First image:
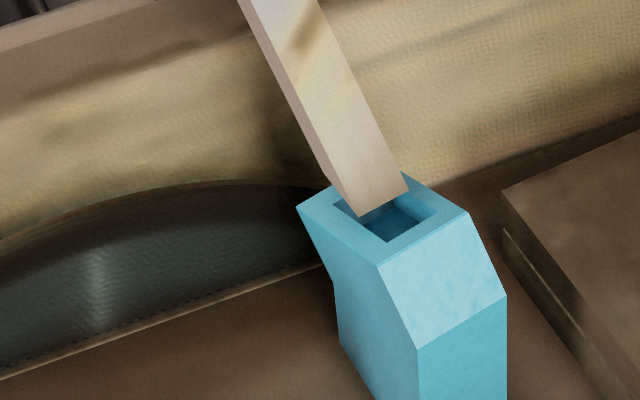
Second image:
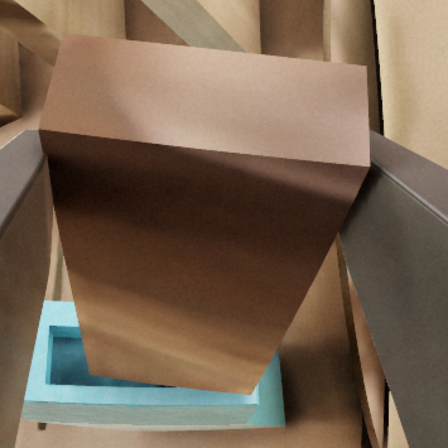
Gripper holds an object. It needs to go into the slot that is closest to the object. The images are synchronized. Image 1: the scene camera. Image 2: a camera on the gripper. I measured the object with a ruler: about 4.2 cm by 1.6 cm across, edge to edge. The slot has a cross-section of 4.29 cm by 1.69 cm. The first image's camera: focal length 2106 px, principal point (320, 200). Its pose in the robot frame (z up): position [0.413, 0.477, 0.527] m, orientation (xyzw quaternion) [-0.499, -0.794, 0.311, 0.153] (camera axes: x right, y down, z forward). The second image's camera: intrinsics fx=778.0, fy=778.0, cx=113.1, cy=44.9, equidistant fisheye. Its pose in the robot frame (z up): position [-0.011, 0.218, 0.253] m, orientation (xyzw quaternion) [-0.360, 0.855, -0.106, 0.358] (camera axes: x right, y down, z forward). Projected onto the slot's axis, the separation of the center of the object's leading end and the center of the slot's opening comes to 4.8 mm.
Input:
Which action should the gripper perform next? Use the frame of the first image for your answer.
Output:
Turn the object 7° counterclockwise, as seen from its rear end. Move the object 1.6 mm right and 12.4 mm to the near side. Then slide it straight in.

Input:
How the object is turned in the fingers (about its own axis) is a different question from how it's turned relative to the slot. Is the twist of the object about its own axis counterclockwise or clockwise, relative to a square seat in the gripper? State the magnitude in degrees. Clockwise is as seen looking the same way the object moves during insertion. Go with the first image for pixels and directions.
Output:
10° clockwise

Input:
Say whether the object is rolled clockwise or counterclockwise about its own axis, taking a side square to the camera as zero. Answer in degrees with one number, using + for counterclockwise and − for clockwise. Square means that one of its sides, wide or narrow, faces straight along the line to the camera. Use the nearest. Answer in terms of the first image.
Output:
5

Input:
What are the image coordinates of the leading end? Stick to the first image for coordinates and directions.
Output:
(364, 181)

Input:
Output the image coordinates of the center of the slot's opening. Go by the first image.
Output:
(383, 208)

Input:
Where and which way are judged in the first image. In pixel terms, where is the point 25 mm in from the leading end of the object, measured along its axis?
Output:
(328, 107)

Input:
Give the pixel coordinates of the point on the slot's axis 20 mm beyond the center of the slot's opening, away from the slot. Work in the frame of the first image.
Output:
(355, 148)

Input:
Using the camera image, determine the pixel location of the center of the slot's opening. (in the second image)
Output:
(127, 357)

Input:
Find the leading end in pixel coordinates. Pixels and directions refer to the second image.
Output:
(174, 357)

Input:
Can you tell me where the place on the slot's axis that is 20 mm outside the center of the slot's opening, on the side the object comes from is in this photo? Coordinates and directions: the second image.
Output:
(126, 335)

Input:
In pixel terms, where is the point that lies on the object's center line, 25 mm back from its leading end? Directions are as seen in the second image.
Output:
(178, 327)

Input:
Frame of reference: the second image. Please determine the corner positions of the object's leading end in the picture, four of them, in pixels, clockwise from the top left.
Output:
(100, 318), (256, 338), (251, 395), (89, 374)

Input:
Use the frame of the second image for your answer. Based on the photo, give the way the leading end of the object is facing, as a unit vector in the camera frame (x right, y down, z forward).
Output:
[0.03, 0.63, 0.77]

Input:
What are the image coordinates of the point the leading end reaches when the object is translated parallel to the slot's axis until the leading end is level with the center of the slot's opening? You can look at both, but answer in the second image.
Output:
(173, 362)

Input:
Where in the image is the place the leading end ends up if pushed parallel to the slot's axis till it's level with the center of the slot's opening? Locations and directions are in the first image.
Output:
(371, 195)
